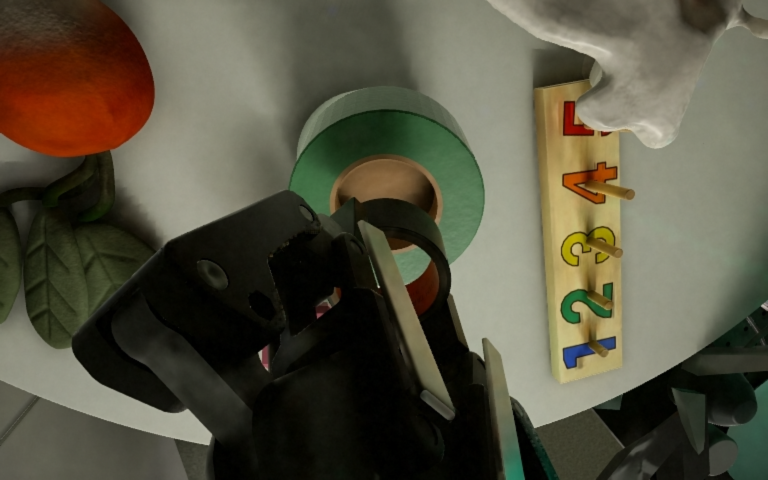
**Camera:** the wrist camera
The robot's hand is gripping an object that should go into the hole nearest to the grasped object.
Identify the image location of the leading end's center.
(386, 249)
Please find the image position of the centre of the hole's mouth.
(386, 207)
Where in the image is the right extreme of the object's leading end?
(443, 248)
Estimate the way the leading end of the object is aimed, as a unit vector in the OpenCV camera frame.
[-0.01, -0.48, 0.88]
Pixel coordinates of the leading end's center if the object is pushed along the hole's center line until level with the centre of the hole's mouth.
(385, 213)
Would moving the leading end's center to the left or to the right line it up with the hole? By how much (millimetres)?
right, 0.3 mm
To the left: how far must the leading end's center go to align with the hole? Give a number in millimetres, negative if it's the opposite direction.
-0.3
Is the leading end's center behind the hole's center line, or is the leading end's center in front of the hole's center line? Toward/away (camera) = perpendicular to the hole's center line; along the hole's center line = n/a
behind
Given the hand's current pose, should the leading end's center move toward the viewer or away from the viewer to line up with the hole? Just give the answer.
toward
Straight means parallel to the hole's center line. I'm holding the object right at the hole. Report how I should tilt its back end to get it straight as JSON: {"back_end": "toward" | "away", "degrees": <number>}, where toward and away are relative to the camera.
{"back_end": "away", "degrees": 3}
